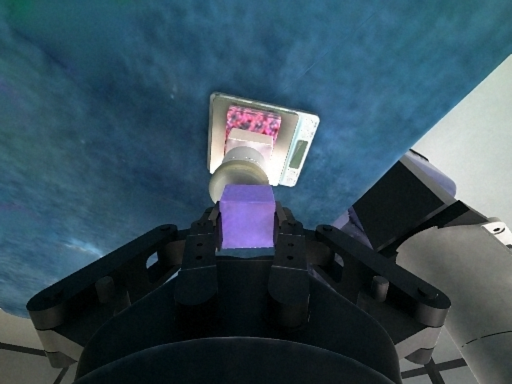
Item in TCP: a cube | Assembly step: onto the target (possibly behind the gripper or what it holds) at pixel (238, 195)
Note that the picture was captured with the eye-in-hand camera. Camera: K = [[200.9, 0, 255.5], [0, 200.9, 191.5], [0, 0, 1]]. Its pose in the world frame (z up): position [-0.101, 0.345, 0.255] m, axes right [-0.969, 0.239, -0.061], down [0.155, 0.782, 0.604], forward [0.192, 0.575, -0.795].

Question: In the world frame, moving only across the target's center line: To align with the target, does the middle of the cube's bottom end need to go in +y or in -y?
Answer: -y
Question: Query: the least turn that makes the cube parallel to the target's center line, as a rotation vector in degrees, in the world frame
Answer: [-13, 8, 0]
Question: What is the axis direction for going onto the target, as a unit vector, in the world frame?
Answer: [0.00, 0.00, -1.00]
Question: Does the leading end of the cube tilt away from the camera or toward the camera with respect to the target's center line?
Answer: Away
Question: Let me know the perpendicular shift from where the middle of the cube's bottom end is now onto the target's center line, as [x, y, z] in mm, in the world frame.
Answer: [9.6, -2.9, 0.0]
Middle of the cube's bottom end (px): (248, 204)
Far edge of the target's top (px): (235, 215)
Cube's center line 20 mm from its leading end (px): (248, 215)
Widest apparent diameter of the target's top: 56 px
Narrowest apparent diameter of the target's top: 43 px
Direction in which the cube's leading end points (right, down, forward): [-0.02, -0.38, 0.92]
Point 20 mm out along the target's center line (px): (235, 210)
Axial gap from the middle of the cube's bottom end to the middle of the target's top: 10.5 mm
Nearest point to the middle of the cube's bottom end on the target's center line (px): (236, 203)
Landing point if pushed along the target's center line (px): (249, 196)
